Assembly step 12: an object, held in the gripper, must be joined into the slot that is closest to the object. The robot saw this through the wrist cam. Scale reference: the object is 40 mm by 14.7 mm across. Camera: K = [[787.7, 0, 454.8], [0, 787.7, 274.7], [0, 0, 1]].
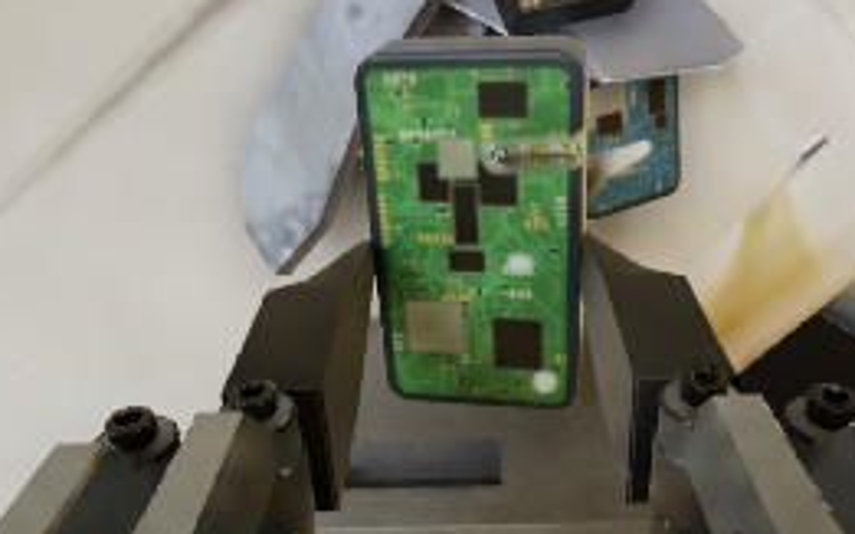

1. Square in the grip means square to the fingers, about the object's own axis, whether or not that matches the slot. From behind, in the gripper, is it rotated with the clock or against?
with

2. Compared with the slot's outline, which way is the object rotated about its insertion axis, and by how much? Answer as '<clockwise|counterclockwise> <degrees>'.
clockwise 9

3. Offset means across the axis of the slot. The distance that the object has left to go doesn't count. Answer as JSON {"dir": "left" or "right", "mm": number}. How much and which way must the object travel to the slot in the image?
{"dir": "left", "mm": 17.7}

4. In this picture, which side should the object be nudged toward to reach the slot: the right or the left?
It should be nudged toward the left.

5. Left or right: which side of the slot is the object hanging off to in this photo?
right
